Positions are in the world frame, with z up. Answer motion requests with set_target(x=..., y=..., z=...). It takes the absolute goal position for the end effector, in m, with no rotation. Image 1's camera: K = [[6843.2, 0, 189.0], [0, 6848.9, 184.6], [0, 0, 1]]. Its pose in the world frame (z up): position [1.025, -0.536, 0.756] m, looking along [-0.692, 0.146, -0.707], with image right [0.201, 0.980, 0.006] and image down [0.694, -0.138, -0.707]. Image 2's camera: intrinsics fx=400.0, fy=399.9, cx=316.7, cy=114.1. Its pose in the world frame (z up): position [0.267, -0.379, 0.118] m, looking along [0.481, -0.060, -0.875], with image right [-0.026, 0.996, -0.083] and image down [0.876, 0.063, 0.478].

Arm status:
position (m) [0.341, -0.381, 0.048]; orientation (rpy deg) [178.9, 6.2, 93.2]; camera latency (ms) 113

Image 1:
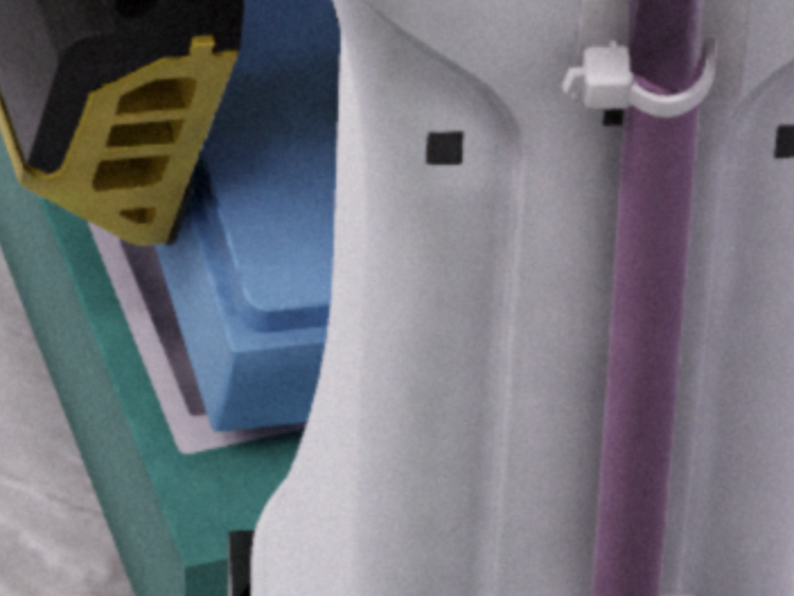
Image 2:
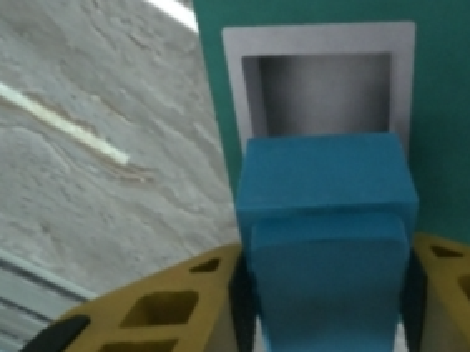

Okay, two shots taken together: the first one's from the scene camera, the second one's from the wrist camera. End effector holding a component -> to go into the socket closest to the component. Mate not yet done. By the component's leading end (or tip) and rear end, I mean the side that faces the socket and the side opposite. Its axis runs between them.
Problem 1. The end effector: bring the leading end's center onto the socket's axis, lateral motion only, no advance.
set_target(x=0.330, y=-0.382, z=0.048)

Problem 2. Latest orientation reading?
[178.9, 6.2, 93.2]
